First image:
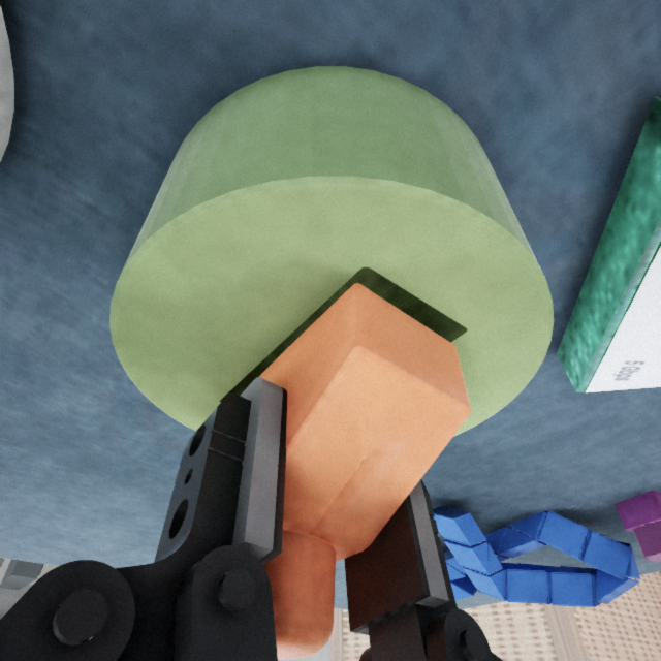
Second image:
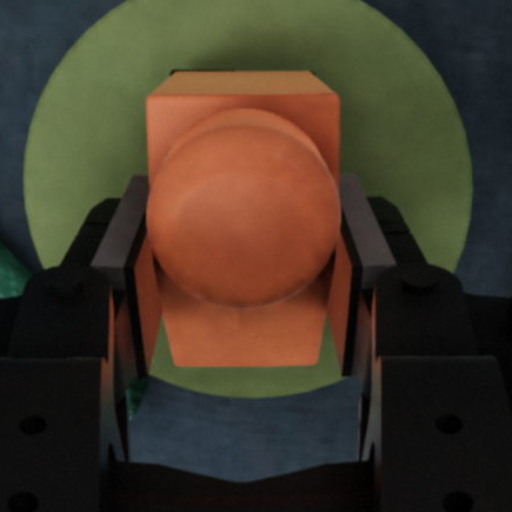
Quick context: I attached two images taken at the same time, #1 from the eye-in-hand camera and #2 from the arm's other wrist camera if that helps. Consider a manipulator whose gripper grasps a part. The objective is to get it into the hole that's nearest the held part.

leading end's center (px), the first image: (325, 383)
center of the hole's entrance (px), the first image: (331, 369)
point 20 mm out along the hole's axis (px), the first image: (332, 437)
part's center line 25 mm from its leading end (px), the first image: (321, 471)
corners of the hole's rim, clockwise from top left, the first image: (218, 402), (363, 264), (469, 329), (311, 435)
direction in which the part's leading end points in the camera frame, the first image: [0.03, -0.72, 0.70]
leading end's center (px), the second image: (245, 208)
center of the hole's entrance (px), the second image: (241, 208)
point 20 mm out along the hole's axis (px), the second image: (234, 238)
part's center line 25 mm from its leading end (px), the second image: (243, 251)
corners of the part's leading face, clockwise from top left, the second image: (173, 71), (313, 69), (309, 325), (183, 326)
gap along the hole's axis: 4.1 mm
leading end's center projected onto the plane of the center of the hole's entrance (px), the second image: (246, 203)
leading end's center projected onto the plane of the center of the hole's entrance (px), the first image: (325, 370)
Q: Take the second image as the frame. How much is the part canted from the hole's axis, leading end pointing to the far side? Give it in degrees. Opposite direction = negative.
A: -0.3
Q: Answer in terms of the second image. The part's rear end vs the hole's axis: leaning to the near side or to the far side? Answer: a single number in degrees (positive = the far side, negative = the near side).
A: 0.3
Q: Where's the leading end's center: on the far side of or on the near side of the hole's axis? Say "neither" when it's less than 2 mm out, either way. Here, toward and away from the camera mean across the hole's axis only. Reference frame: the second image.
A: neither
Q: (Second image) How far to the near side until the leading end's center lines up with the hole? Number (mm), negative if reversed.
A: -1.6
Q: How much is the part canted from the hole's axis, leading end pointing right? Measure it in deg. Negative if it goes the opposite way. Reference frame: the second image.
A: -3.4
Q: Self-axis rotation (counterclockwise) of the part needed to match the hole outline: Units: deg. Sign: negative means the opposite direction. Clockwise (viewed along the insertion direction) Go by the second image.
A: -0.6
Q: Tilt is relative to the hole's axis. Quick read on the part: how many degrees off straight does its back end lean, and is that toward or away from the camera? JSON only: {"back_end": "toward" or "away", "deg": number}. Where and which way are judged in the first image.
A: {"back_end": "toward", "deg": 2.8}
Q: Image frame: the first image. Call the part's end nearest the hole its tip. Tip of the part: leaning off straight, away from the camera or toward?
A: Away
